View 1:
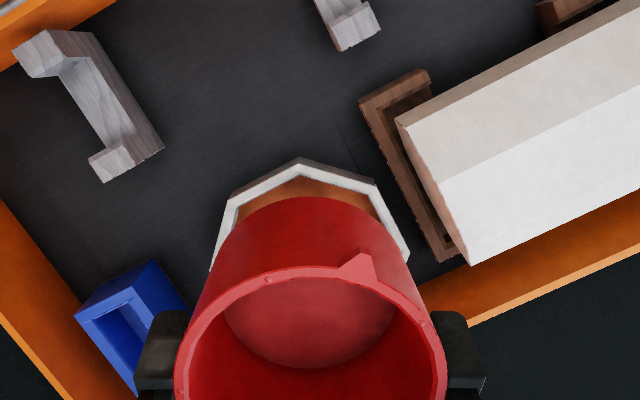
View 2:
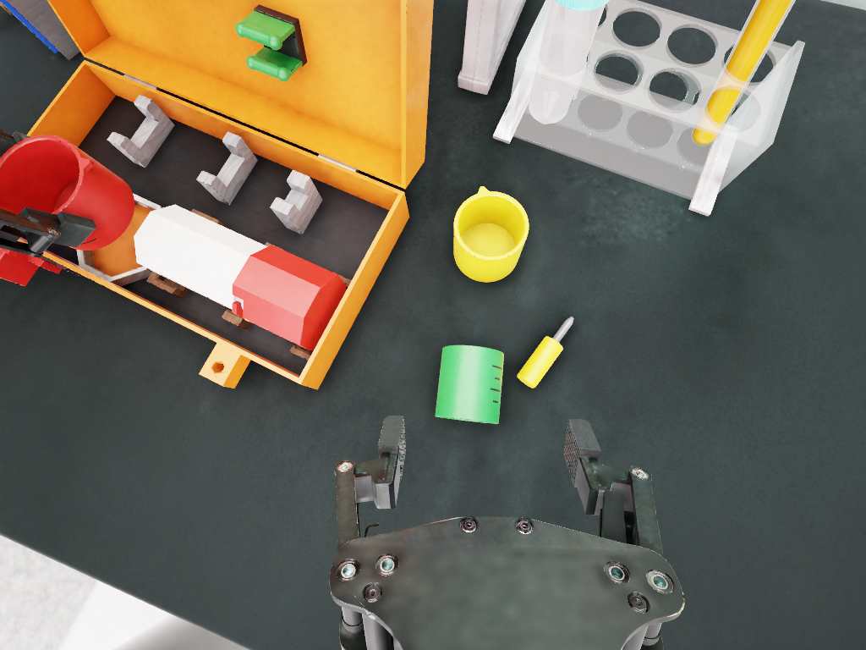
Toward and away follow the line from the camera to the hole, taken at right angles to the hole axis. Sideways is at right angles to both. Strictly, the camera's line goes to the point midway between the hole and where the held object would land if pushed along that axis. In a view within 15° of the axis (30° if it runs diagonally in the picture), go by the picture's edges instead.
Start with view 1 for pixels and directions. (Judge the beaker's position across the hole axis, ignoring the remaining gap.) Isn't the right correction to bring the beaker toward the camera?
No
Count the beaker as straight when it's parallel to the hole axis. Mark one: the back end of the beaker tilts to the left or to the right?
right
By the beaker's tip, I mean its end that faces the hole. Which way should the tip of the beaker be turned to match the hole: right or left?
Right
